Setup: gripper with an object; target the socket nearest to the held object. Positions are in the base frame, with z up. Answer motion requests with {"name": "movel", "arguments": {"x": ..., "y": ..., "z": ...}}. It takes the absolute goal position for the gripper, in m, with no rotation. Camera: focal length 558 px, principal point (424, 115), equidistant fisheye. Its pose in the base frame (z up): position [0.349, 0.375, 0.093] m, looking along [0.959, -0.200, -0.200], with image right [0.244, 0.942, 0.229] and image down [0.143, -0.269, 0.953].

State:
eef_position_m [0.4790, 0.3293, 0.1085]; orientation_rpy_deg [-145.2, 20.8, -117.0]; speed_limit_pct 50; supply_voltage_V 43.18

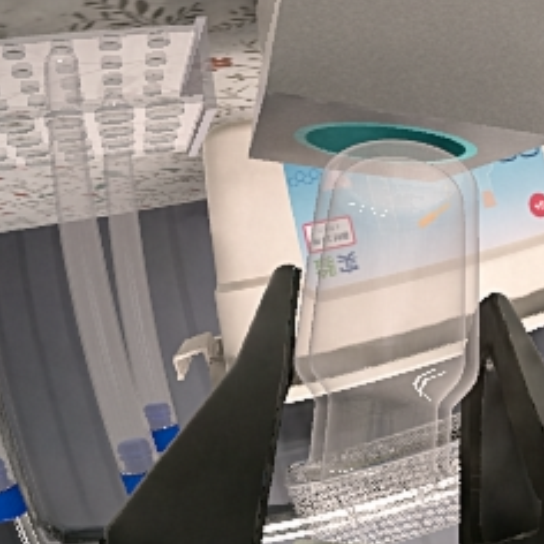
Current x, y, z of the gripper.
[0.4790, 0.3293, 0.1085]

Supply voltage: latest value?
43.18 V
